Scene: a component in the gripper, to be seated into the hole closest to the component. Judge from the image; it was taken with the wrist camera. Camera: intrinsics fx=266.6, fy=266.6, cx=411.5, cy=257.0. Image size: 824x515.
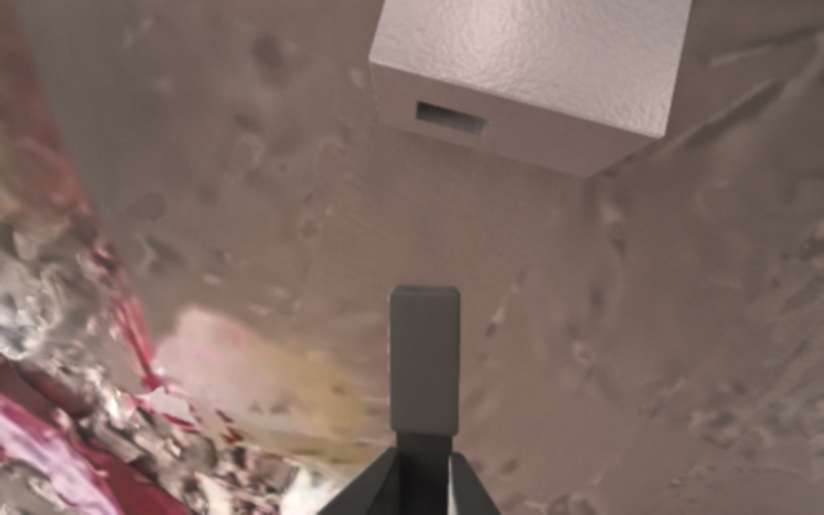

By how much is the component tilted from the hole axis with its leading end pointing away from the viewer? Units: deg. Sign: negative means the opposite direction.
-12
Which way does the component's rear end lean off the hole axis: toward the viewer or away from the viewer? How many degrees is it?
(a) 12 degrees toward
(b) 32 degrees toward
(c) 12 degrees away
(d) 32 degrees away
c
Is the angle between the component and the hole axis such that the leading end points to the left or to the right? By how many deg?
14 degrees left
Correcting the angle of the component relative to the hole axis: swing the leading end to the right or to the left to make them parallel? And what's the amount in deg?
14 degrees right
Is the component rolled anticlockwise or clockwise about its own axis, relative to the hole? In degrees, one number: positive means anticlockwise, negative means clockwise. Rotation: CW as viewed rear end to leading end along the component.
7
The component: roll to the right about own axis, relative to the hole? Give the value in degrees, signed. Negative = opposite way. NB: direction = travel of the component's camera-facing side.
-7
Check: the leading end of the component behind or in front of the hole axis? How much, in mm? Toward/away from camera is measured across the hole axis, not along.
1 mm behind
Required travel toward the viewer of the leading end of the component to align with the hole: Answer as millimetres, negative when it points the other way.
1
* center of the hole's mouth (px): (451, 119)
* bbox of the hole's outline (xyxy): [415, 100, 491, 136]
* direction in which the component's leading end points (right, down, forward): [0.00, -0.99, -0.12]
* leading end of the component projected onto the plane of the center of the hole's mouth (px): (466, 127)
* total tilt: 18 degrees
